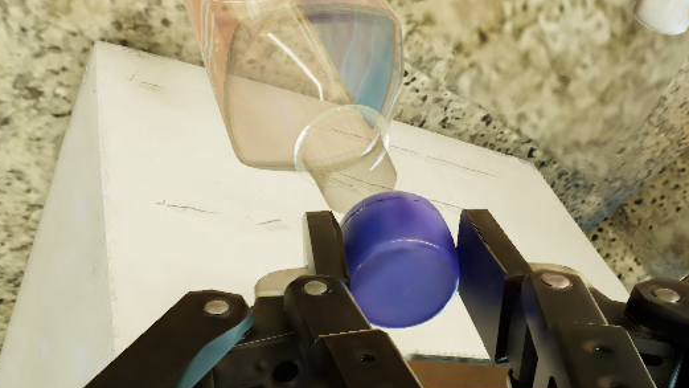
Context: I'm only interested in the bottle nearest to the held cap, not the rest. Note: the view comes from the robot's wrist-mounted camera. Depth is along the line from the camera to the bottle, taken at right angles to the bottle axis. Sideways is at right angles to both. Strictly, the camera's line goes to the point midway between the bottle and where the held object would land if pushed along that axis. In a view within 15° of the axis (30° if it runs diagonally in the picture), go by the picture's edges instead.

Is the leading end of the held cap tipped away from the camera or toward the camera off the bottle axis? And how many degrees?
Away, 15.9°
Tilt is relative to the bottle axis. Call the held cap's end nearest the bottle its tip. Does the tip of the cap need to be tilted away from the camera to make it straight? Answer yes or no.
no
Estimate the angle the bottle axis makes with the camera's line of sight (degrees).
46.2°
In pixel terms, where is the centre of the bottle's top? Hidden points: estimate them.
(361, 186)
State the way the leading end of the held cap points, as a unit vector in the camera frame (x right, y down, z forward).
[-0.06, -0.60, 0.80]
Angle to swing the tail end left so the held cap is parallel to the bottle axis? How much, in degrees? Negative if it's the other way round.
-7.6
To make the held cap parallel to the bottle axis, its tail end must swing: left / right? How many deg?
Right, 7.6°
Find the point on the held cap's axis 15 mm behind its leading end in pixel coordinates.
(398, 271)
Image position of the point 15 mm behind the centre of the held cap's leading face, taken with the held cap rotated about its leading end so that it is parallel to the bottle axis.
(410, 278)
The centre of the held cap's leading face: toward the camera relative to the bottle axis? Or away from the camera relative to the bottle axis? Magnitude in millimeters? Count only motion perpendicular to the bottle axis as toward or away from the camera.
Toward, 6 mm
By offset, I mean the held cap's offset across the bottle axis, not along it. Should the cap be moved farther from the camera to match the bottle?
Yes
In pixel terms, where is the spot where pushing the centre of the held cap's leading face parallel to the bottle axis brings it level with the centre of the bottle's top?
(357, 172)
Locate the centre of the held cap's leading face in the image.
(389, 237)
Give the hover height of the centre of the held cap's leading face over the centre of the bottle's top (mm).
27 mm
